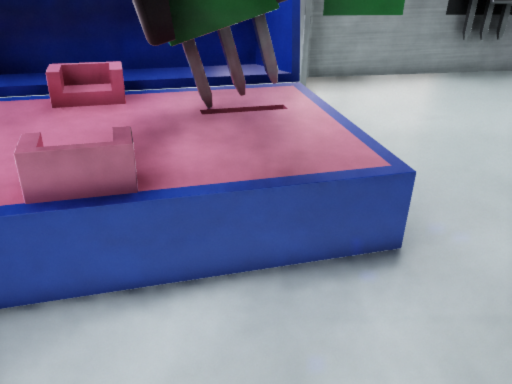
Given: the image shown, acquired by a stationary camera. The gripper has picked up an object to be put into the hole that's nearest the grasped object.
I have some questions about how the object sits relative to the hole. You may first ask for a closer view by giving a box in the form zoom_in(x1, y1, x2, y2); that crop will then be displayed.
zoom_in(150, 0, 340, 190)
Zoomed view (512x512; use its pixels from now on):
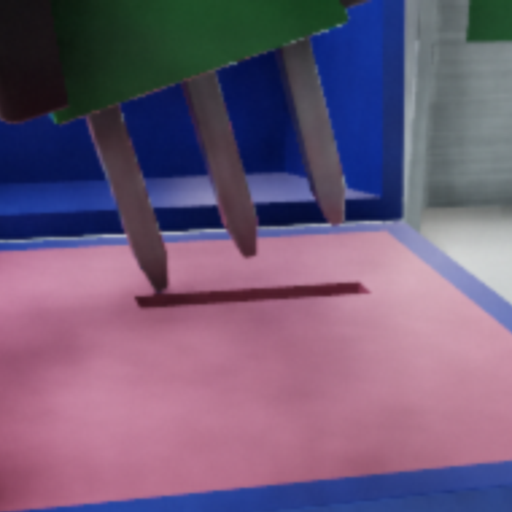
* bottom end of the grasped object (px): (250, 256)
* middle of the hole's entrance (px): (254, 294)
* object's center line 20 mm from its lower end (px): (194, 67)
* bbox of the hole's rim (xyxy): [136, 282, 366, 308]
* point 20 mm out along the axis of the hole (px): (257, 98)
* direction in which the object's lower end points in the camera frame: [0.26, 0.82, 0.51]
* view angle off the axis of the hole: 72°
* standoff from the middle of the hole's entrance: 3.5 mm
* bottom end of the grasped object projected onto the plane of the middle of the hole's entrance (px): (249, 288)

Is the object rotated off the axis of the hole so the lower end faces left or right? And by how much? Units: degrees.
right, 16°

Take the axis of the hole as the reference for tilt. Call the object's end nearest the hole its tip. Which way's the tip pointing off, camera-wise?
Away from the camera.

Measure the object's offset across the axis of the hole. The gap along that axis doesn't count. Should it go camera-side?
Yes.

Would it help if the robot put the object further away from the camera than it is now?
No
